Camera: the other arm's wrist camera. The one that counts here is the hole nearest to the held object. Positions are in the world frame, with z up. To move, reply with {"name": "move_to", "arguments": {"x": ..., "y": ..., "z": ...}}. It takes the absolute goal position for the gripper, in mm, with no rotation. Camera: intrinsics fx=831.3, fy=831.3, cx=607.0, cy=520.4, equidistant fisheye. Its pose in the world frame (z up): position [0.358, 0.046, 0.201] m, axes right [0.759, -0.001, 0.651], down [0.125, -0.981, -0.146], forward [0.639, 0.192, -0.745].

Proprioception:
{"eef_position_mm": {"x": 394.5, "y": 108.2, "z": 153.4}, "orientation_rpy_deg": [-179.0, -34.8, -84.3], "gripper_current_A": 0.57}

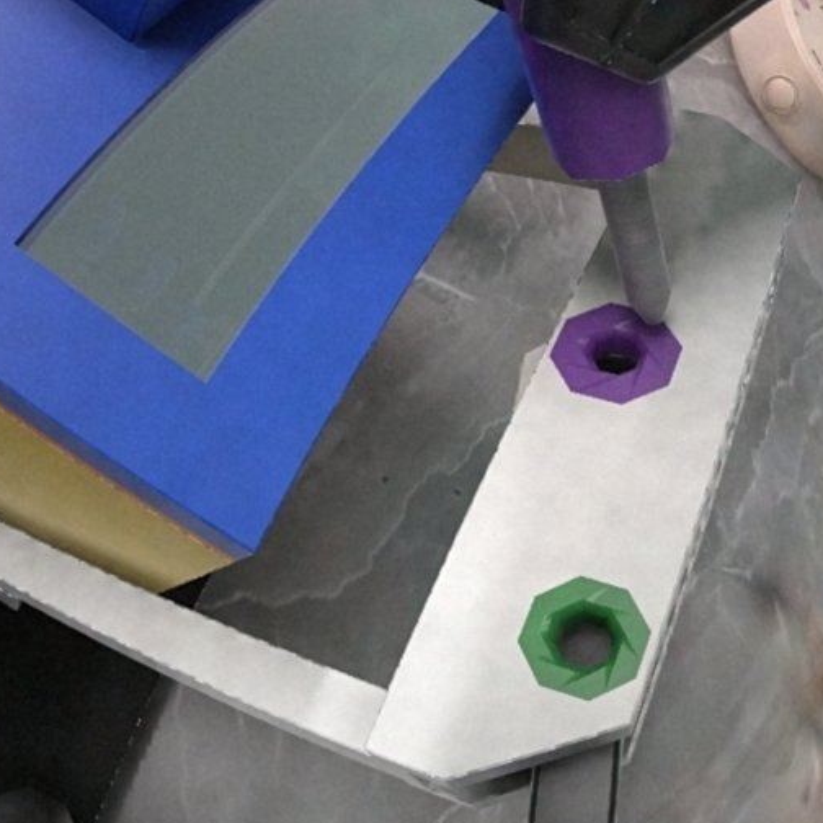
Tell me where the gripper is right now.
{"x": 394.5, "y": 108.2, "z": 153.4}

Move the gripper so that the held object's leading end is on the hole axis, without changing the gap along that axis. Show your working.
Now at {"x": 394.5, "y": 108.2, "z": 153.4}
Move by {"x": -4.3, "y": -2.1, "z": -2.9}
x: 394.5 - 4.3 = 390.2
y: 108.2 - 2.1 = 106.1
z: 153.4 - 2.9 = 150.5
So: {"name": "move_to", "arguments": {"x": 390.2, "y": 106.1, "z": 150.5}}

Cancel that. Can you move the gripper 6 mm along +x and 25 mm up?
{"name": "move_to", "arguments": {"x": 400.5, "y": 108.2, "z": 178.4}}
